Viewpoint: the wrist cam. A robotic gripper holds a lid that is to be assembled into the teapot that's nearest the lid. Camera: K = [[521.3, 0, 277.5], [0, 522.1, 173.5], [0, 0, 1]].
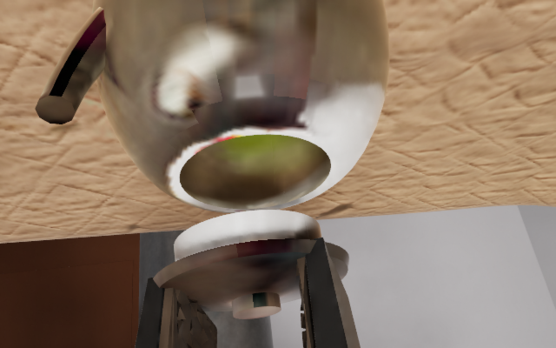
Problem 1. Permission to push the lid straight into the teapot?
No. Shift the lid 3.6 mm to the right and 2.1 mm further from the camera. Then push it straight in.
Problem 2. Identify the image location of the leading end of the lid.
(248, 240)
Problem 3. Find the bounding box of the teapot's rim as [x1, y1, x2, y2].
[180, 134, 331, 208]
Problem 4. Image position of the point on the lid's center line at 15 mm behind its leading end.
(255, 302)
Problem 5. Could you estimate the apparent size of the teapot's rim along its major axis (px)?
152 px
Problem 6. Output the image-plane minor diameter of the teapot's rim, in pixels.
73 px
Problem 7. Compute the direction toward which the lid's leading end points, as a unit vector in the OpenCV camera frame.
[-0.15, -0.88, 0.45]
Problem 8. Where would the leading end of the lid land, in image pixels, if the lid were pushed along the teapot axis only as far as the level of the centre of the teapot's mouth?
(241, 173)
